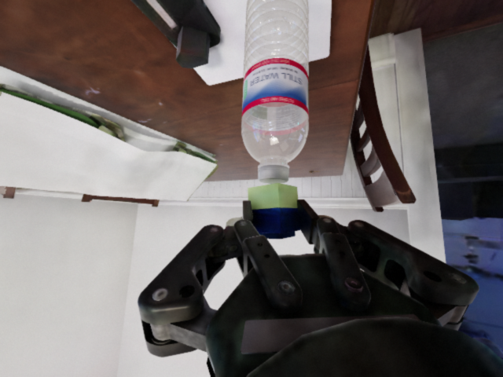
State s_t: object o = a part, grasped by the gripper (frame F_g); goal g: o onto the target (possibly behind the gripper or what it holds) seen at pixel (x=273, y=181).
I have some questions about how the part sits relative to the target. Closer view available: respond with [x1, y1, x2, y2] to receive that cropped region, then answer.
[220, 170, 320, 270]
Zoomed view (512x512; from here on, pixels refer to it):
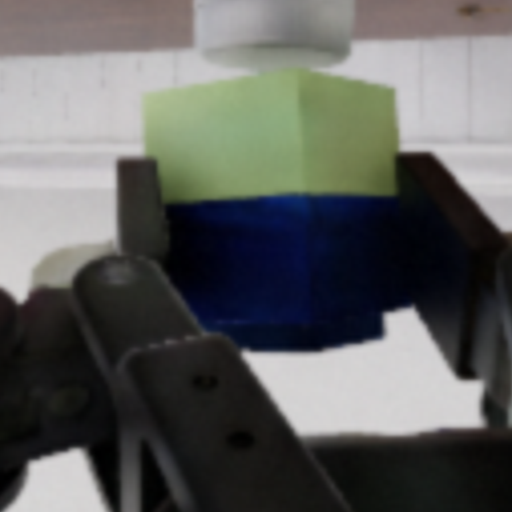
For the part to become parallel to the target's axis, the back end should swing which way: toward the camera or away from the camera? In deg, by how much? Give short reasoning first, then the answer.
If it were straight, the part would be seen about 81° from end-on
It's seen about 81° from end-on
Its back end leans 81 - 81 = 0°
=> 0 degrees
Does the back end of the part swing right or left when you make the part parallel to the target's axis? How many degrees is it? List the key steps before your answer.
Leading end at [269, 90]
30 mm back along its center line: [279, 264]
If it were straight, that would be at [266, 264]
The difference has a component of 13.0 px right
At about 5.96 px/mm, that's 13.0 / 5.96 = 2.2 mm
Its back end leans asin(2.2 / 30) = 4° that way, so its leading end points left
=> left, 4 degrees
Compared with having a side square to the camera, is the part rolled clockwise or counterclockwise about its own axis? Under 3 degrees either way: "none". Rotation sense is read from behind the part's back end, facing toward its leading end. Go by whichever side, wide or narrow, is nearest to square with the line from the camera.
counterclockwise
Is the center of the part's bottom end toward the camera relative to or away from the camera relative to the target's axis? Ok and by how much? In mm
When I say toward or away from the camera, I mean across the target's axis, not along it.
Hard to tell from this view: somewhere between 12.0 mm toward and 5.0 mm away. A closer look or another angle would help.
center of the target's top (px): [272, 60]
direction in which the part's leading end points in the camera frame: [-0.04, -0.99, 0.15]
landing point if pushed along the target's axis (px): [270, 55]
